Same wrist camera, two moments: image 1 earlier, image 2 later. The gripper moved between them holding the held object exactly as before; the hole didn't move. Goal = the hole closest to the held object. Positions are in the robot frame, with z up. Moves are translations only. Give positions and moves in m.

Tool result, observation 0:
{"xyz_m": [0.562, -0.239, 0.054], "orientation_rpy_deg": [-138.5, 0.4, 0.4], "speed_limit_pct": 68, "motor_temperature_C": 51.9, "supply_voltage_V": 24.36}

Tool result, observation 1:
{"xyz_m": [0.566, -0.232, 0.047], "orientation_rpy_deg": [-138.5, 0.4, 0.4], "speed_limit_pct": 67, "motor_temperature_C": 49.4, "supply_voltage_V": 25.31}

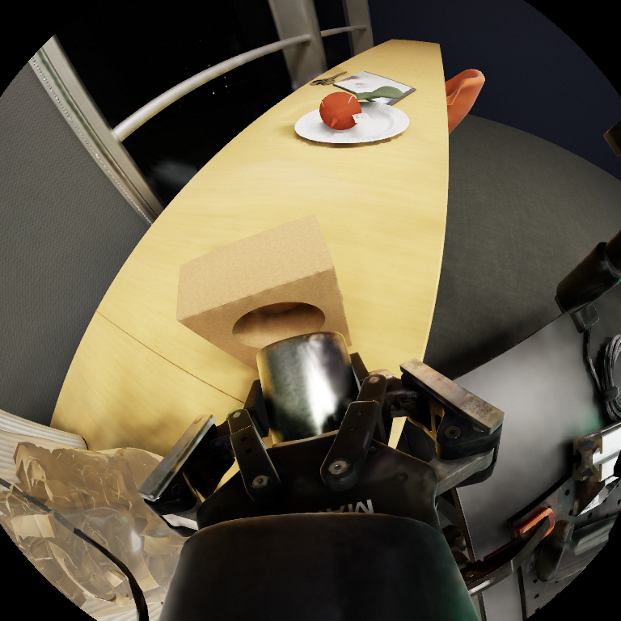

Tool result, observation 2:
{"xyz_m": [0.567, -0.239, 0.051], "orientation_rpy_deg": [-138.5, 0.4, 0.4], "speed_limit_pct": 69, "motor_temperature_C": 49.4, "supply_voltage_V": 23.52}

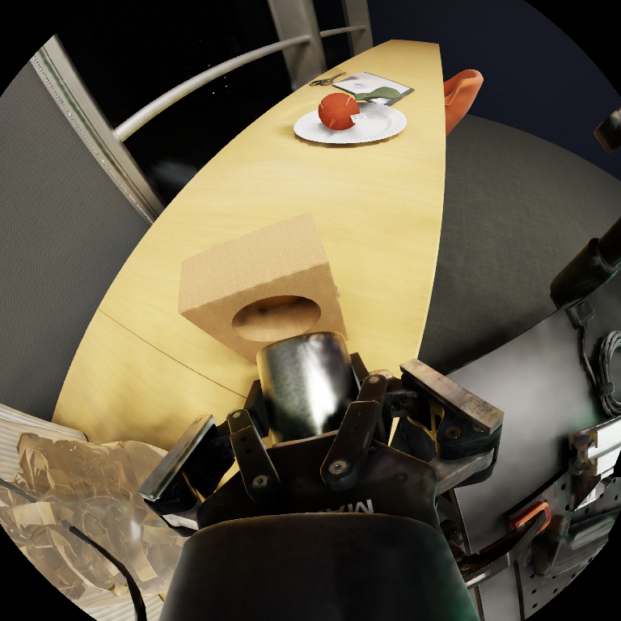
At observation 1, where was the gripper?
[0.566, -0.232, 0.047]

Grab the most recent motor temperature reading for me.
49.4 C
